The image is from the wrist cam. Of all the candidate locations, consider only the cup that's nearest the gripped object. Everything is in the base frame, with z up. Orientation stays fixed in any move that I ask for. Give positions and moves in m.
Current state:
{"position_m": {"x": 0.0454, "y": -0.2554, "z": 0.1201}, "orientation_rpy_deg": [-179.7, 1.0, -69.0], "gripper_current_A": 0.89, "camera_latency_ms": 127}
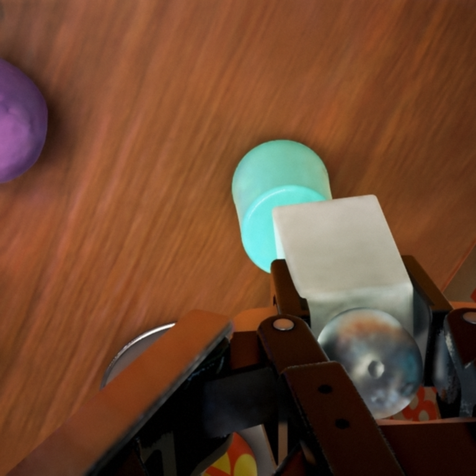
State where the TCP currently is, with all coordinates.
{"x": 0.0454, "y": -0.2554, "z": 0.1201}

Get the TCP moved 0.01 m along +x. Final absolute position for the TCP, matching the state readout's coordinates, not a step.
{"x": 0.0554, "y": -0.2554, "z": 0.1201}
